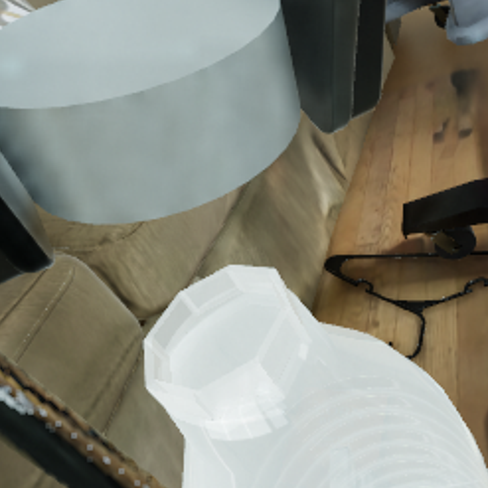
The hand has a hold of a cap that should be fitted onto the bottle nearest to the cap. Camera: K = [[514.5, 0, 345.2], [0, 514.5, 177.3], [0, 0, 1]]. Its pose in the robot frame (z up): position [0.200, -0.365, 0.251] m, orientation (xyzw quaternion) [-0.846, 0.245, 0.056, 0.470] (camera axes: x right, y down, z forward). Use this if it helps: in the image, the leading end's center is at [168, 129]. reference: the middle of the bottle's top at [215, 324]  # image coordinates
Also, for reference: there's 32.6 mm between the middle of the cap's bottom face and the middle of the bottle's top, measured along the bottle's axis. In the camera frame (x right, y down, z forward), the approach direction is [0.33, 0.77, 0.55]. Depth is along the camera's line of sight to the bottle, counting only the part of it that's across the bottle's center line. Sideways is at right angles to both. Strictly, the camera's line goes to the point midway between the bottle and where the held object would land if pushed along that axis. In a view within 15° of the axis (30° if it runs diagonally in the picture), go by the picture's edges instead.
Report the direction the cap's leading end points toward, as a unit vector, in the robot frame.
[-0.18, 0.14, -0.97]
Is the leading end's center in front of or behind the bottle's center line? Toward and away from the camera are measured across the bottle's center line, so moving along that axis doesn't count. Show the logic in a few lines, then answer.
Leading end at [168, 129], bottle at [215, 324]
Gap along the axis ≈ 32.6 mm
Pushed straight on, it lands at [284, 313]
Its miss has a component of 32.9 px toward the viewer
Scale that way ≈ 4.53 px/mm
Offset = 32.9 / 4.53 = 7.3 mm
Answer: in front
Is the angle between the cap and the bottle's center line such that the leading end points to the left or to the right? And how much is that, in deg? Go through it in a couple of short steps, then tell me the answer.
Leading end at [168, 129]
10 mm back along its center line: [134, 44]
If it were straight, that would be at [116, 46]
The difference has a component of 15.1 px to the right
At about 10.39 px/mm, that's 15.1 / 10.39 = 1.5 mm
Its top leans asin(1.5 / 10) = 9° that way, so its leading end points to the left
Answer: 9 degrees left
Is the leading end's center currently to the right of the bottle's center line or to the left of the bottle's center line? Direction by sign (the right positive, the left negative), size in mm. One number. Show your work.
Leading end at [168, 129], bottle at [215, 324]
Gap along the axis ≈ 32.6 mm
Pushed straight on, it lands at [284, 313]
Its miss has a component of 62.8 px to the right
Scale that way ≈ 7.08 px/mm
Offset = 62.8 / 7.08 = 8.9 mm
Answer: 8.9
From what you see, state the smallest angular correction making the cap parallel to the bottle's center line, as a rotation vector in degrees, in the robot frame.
[-8, -10, 0]
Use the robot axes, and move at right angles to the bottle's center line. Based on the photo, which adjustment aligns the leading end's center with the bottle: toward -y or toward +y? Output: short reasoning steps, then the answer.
Move to the right ≈ -8.9 mm, along [0.98, 0.20, 0.00]
Move away from the viewer ≈ 7.3 mm, along [-0.20, 0.98, 0.00]
y: -8.9 × 0.2 + 7.3 × 0.98 = 5.4 mm
Answer: +y
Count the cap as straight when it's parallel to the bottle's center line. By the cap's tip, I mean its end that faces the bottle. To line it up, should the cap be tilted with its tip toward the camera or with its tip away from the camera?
Tilt it 10° with its tip toward the camera.
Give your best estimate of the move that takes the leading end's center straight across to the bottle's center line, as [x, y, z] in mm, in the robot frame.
[-10.1, 5.3, 0.0]
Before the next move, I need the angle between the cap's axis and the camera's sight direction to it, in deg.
61
